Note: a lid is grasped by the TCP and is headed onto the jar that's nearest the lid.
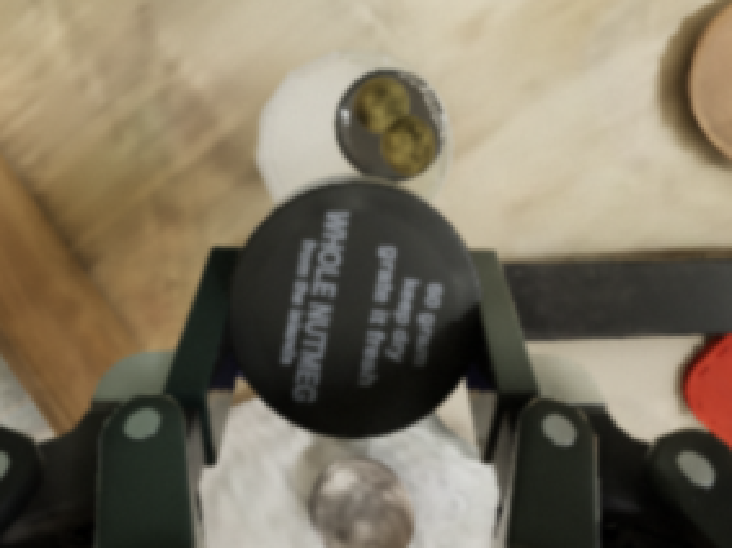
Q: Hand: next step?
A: Swing the lid's rear end 12 degrees left, pivoting on its leading end. Shift the lid 2 mm left and 30 mm up in the image. Then slide it straight on.
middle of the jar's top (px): (349, 148)
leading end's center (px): (353, 291)
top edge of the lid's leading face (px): (353, 173)
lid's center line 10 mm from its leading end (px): (355, 306)
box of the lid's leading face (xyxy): [235, 173, 468, 407]
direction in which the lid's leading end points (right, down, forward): [-0.07, -0.02, 1.00]
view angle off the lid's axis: 17 degrees
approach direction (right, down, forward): [0.14, -0.05, 0.99]
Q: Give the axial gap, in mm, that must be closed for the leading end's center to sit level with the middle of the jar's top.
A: Hard to tell from nearly end-on: roughly 0 to 12 mm. A look from the side would settle it.
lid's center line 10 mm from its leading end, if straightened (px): (344, 307)
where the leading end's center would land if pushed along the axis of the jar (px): (360, 278)
